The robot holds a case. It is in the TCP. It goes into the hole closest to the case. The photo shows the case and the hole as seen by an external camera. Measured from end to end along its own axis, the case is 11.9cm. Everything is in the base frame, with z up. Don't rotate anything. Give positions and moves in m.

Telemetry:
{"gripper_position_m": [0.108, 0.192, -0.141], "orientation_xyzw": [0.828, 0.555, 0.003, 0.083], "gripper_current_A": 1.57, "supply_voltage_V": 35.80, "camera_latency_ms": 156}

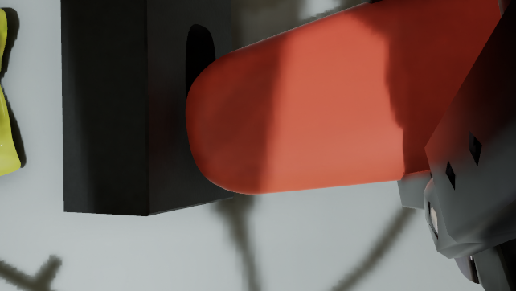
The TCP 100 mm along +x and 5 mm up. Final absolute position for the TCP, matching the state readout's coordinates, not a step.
[0.208, 0.192, -0.136]
